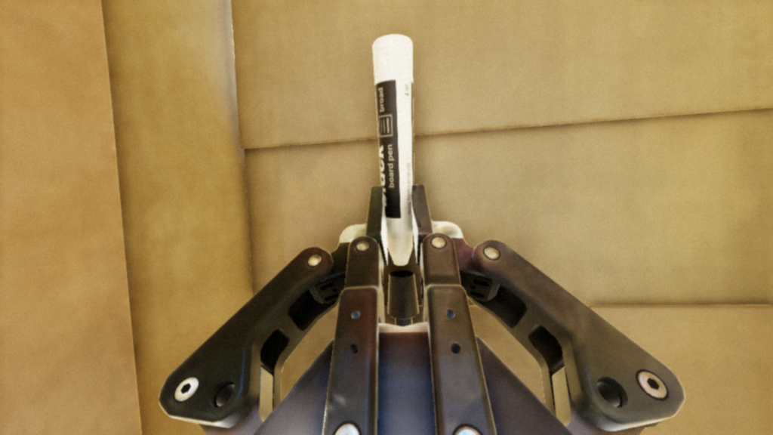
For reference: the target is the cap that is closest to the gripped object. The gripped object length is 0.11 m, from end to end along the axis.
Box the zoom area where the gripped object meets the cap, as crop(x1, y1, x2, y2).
crop(350, 150, 500, 300)
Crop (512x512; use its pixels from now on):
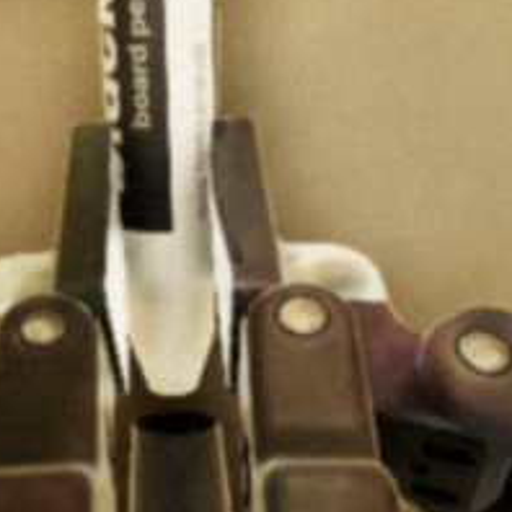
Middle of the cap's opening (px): [176, 424]
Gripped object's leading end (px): [173, 384]
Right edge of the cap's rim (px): [218, 422]
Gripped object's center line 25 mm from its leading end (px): [167, 240]
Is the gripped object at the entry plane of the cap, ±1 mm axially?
No
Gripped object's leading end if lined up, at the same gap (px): [174, 380]
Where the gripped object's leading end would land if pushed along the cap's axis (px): [174, 430]
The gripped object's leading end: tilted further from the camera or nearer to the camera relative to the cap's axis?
Further
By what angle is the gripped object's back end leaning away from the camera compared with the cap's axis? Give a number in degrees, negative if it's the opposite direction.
-12
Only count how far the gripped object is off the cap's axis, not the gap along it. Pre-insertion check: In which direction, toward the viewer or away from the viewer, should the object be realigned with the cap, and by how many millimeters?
Away from the viewer, 4 mm
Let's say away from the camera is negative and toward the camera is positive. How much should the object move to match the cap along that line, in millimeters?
-4 mm
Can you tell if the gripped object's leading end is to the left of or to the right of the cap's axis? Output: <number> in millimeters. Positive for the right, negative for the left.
0
